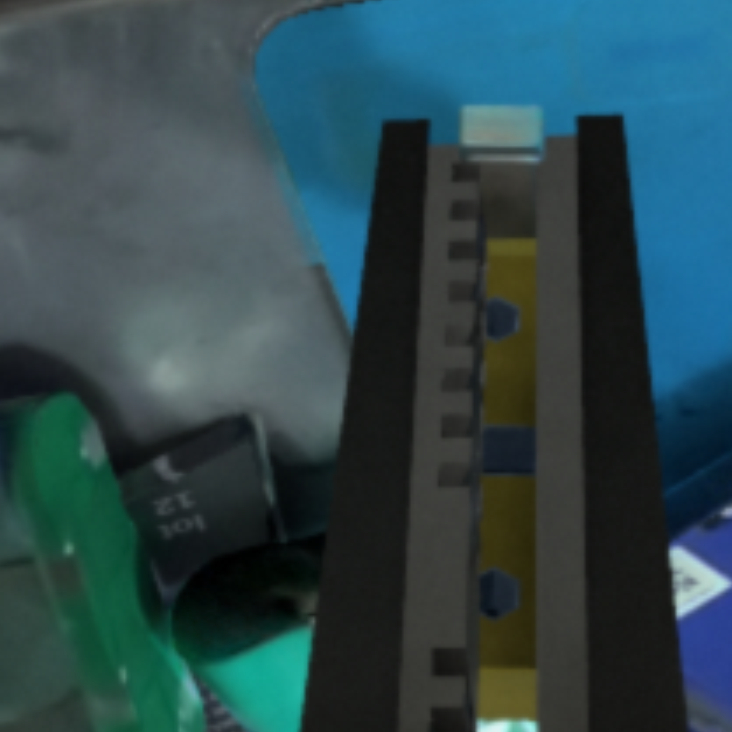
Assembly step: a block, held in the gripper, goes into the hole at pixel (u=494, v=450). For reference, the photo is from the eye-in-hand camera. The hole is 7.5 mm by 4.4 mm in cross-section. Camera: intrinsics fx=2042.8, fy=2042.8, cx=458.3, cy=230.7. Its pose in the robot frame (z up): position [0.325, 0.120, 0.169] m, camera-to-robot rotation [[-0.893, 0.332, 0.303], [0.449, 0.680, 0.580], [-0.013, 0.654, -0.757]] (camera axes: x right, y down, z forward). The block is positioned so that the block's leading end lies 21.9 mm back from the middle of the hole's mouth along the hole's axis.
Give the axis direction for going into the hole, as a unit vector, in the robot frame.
[0.45, 0.86, -0.25]
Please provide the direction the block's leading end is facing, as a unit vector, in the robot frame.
[0.44, 0.87, -0.25]
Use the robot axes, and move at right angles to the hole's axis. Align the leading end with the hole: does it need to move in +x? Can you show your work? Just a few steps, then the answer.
Move right ≈ 0.0 mm, along [-0.88, 0.47, 0.04]
Move away from the camera ≈ -8.4 mm, along [-0.15, -0.20, -0.97]
x: 0.0 × -0.88 + -8.4 × -0.15 = 1.3 mm
Answer: yes
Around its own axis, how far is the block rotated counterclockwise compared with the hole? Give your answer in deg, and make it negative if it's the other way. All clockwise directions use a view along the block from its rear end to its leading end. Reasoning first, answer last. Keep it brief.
Across its leading end, its midline runs from (467, 222) to (548, 223)
Matched to the hole, that would run from (467, 222) to (548, 223)
So it's rolled about 0°
Answer: 0
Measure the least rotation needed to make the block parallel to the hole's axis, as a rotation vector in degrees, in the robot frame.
[0, 0, -1]
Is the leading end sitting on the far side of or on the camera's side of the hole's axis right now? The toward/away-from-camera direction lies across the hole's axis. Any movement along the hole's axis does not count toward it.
far side
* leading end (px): (507, 223)
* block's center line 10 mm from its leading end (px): (510, 146)
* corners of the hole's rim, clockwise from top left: (451, 427), (538, 429), (538, 473), (450, 471)
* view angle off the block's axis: 35 deg
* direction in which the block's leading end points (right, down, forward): [0.00, 0.57, 0.82]
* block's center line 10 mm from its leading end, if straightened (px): (512, 147)
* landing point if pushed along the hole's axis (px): (499, 366)
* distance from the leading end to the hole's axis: 8.4 mm
